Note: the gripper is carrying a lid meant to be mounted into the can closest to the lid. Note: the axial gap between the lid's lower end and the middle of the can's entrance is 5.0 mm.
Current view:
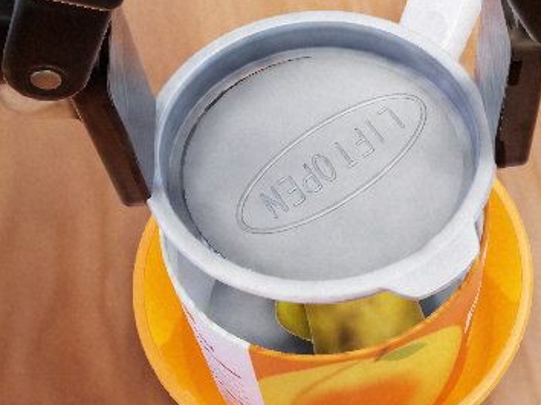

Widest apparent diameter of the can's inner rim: 319 px
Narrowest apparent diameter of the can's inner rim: 268 px
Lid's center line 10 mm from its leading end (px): [318, 135]
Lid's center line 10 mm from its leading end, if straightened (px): [318, 136]
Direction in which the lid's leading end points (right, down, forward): [0.03, 0.57, 0.82]
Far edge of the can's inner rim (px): [310, 84]
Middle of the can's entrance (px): [324, 207]
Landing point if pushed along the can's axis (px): [323, 180]
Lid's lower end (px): [322, 166]
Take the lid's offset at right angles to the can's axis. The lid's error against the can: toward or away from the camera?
Away
